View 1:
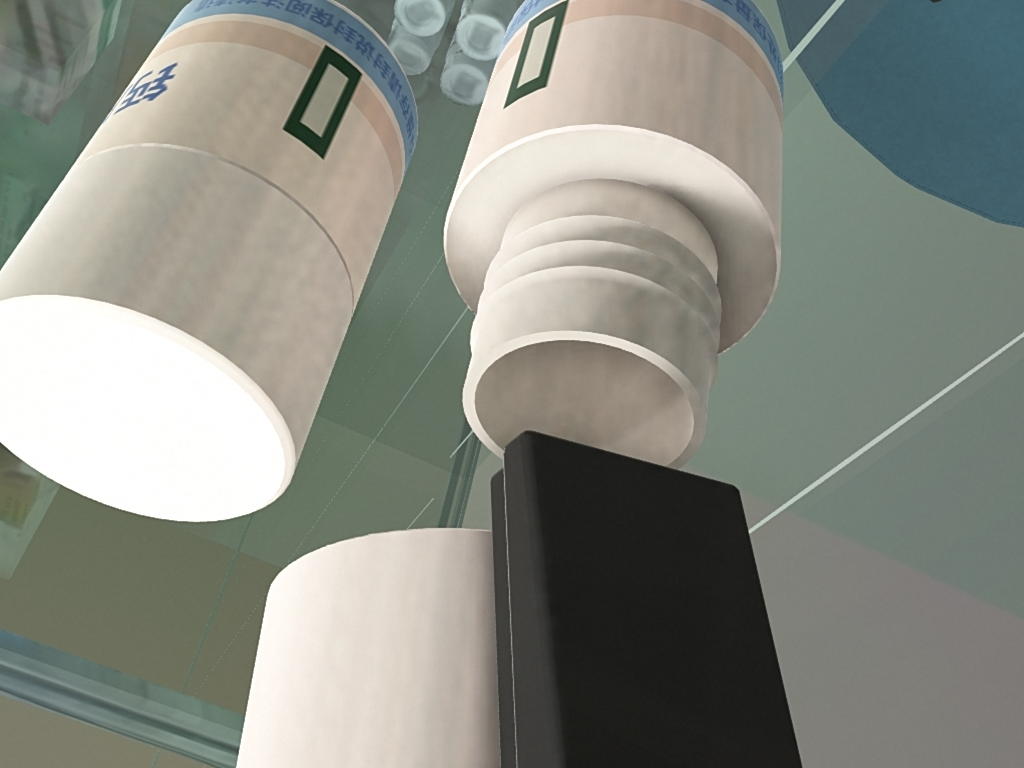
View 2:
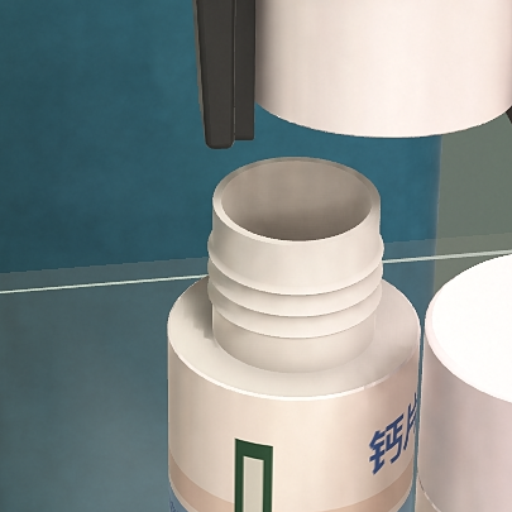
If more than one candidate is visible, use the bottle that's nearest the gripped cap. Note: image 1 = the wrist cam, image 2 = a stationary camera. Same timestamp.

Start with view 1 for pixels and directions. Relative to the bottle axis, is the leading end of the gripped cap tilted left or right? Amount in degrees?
8 degrees left
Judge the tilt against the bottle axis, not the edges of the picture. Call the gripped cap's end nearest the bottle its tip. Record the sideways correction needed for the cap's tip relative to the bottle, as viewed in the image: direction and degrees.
Right, 8°
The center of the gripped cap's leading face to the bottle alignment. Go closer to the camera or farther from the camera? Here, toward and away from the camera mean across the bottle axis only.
closer
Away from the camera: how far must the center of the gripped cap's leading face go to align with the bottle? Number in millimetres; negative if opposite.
-10.0
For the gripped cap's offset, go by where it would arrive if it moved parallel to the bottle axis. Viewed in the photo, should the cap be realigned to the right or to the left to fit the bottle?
Right
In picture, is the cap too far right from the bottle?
No
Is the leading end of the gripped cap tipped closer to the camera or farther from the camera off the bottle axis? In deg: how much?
5 degrees closer
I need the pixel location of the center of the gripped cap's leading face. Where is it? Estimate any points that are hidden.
(469, 619)
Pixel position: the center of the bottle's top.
(582, 416)
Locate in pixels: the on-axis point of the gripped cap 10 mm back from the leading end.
(462, 717)
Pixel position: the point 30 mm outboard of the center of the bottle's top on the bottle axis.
(539, 675)
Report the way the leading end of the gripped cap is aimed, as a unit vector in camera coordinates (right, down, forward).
[0.04, -0.82, 0.57]
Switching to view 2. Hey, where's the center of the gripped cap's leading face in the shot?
(381, 89)
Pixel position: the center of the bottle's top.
(296, 200)
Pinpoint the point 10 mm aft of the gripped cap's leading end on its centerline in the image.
(384, 26)
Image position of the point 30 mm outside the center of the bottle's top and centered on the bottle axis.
(300, 29)
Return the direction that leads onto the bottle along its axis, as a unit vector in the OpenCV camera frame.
[0.01, 0.83, 0.56]
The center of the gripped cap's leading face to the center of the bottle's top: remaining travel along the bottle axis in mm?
20.7 mm
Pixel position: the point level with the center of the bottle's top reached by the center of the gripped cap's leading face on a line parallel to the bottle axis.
(376, 206)
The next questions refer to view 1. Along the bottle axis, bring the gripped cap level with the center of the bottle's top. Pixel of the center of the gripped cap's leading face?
(504, 457)
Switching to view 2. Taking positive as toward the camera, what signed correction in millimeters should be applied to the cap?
-1.0 mm
